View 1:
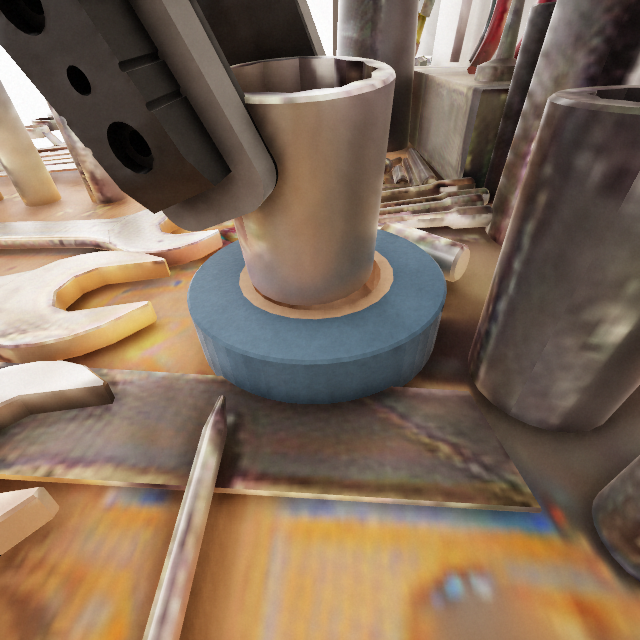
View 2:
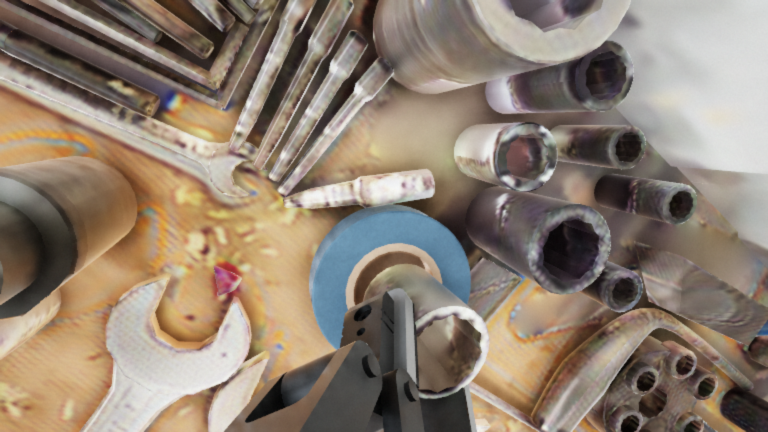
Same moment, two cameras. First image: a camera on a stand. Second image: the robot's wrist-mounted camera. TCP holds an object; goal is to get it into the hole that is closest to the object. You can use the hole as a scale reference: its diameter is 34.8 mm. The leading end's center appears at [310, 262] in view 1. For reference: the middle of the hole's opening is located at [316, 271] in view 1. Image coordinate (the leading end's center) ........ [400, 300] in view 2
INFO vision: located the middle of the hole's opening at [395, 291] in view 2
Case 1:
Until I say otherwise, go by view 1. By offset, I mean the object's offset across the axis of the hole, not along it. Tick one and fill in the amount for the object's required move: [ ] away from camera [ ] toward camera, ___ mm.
Away from camera, 2.3 mm

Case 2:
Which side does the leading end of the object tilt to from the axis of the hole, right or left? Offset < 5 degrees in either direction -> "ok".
ok

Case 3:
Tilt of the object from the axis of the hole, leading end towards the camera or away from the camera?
Away

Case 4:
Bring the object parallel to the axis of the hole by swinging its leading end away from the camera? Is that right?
No

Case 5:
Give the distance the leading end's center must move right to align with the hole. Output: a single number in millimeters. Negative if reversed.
1.3

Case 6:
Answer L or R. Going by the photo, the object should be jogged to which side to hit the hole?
R
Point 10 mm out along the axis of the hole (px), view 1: [314, 237]
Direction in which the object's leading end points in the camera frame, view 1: [0.04, 0.69, 0.72]
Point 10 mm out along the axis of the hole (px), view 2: [401, 300]
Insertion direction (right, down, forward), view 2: [-0.24, -0.19, 0.95]
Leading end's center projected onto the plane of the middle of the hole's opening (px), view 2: [397, 297]
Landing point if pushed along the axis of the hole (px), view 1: [311, 276]

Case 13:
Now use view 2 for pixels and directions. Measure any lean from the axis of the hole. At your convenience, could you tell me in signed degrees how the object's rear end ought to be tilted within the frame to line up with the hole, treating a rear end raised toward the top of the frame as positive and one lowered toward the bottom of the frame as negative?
+5°

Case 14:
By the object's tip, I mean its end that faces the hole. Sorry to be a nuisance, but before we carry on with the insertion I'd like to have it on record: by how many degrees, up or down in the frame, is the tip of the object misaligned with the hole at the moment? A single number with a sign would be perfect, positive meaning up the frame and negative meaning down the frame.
+5°
